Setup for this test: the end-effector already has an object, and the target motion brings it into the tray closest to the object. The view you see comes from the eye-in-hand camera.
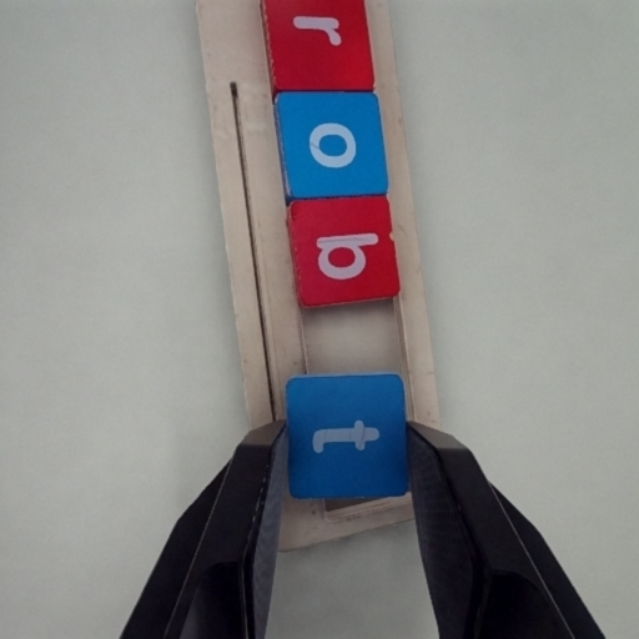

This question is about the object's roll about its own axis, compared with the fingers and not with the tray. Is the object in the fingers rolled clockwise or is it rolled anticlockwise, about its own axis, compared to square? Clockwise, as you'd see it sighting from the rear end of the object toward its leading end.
Anticlockwise

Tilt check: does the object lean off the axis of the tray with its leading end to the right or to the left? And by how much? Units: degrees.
Right, 13.8 deg

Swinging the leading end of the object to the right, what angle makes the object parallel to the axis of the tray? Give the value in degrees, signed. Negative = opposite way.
-13.8

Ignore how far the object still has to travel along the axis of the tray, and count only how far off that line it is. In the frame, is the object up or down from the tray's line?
It's down from the line in the frame.

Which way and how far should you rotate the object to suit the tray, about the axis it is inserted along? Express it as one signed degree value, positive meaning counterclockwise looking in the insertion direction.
+5.4°

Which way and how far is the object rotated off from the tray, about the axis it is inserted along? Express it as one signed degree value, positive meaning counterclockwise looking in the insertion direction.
-5.4°

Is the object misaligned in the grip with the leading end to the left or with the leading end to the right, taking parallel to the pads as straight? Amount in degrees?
Right, 1.2 deg

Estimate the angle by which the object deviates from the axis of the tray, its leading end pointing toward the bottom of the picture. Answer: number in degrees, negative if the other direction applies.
1.9

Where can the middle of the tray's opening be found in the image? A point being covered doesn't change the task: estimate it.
(363, 404)

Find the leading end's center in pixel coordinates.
(345, 428)

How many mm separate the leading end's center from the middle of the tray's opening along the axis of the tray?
8 mm

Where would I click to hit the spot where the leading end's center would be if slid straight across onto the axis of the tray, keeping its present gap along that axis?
(372, 409)

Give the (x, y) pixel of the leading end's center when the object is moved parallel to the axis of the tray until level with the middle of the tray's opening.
(338, 421)
